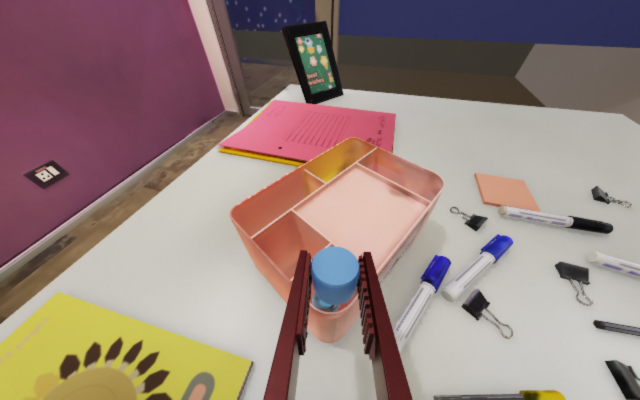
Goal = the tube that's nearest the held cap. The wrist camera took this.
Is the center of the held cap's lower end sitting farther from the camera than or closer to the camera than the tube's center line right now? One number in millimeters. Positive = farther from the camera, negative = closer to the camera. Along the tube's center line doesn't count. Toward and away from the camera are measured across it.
-8.8
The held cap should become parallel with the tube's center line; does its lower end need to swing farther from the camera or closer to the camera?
farther
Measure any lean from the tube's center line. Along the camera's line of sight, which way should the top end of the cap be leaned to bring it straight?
Toward the camera
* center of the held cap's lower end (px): (334, 286)
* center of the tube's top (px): (326, 295)
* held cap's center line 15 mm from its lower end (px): (335, 270)
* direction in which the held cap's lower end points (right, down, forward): [0.02, 0.82, 0.57]
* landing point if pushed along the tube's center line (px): (331, 307)
